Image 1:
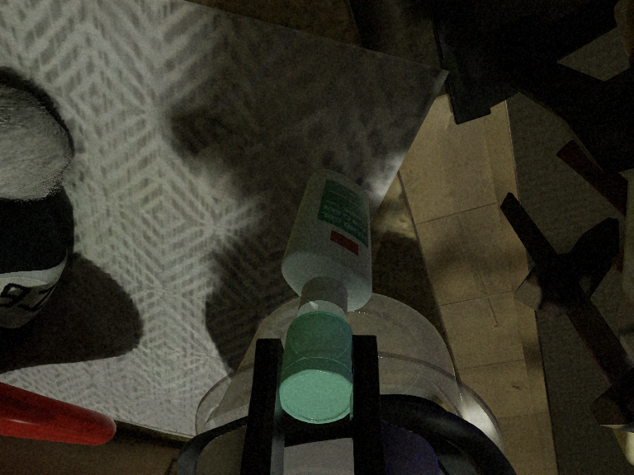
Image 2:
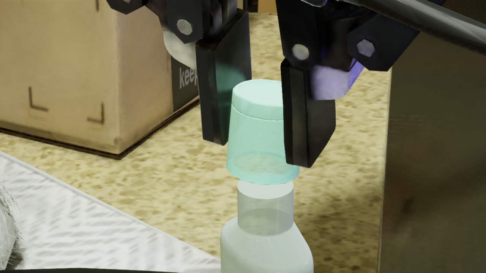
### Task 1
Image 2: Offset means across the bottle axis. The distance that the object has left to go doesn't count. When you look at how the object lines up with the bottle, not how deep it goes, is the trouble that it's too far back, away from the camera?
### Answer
No

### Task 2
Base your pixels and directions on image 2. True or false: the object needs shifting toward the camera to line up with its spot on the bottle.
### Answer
False

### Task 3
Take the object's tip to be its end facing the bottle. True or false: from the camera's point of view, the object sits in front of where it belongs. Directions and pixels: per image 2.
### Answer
True

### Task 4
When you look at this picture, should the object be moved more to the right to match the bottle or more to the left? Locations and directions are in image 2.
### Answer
right

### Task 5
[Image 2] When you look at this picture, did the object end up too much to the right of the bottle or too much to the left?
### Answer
left

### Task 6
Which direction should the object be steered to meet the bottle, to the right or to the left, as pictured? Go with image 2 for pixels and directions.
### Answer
It should be steered to the right.

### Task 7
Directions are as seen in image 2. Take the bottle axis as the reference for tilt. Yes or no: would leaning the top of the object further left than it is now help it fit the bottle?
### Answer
yes

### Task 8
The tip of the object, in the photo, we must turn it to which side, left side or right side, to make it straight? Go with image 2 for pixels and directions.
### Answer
right

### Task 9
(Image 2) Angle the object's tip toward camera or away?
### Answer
away

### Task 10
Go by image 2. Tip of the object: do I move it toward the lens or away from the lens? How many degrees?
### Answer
Away from the lens, 3°

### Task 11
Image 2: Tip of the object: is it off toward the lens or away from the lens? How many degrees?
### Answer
Toward the lens, 3°
